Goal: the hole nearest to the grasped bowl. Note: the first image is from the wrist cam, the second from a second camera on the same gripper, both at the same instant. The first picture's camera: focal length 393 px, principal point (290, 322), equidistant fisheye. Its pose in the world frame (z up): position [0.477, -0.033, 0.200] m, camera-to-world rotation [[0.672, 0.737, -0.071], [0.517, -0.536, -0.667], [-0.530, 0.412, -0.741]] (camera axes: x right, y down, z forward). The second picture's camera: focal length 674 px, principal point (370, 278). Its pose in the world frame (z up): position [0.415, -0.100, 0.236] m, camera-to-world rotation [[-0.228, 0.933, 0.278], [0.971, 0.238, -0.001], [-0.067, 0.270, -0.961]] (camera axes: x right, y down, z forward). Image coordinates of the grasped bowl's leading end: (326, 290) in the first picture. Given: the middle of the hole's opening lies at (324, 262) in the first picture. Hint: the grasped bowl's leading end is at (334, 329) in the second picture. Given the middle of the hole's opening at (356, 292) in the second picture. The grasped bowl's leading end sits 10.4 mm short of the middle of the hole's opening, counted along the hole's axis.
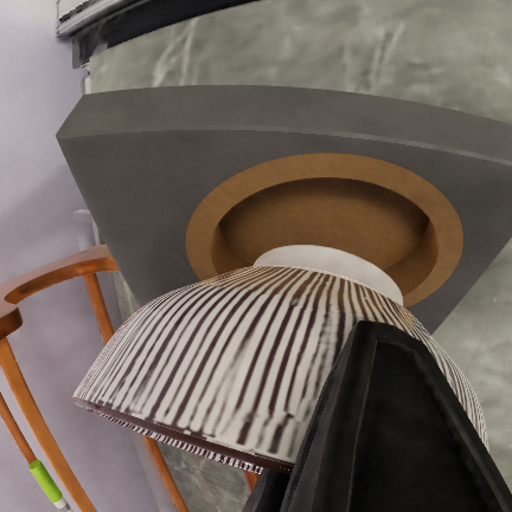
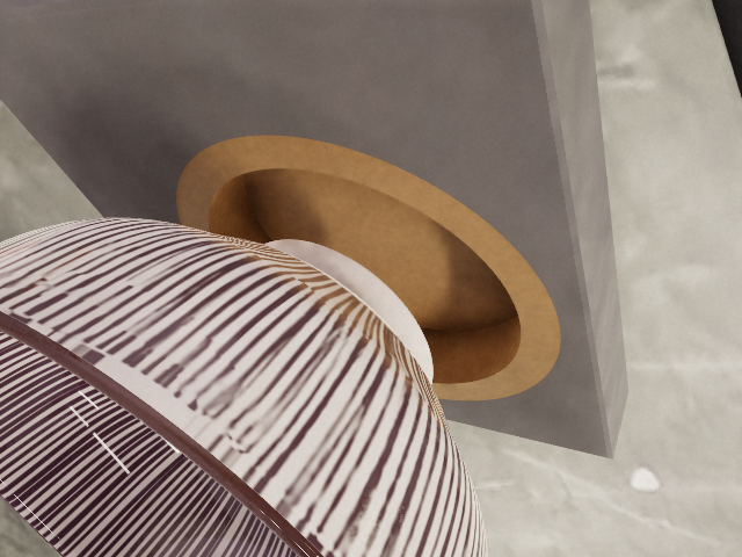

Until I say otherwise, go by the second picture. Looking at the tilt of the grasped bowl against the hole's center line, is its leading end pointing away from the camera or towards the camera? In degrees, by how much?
9° away
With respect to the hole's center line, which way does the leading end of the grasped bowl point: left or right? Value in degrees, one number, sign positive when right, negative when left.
11
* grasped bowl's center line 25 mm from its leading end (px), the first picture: (307, 362)
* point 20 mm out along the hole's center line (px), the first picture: (325, 315)
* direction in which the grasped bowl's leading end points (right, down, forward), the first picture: [0.27, -0.88, 0.39]
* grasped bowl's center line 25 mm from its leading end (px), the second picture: (266, 411)
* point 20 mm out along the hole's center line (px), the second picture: (319, 365)
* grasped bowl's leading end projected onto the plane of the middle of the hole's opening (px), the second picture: (353, 293)
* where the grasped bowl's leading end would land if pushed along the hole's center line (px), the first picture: (326, 264)
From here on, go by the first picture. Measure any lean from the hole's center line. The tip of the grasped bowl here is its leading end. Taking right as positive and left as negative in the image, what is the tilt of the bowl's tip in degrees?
14°
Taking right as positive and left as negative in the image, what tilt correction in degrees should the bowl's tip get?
-14°
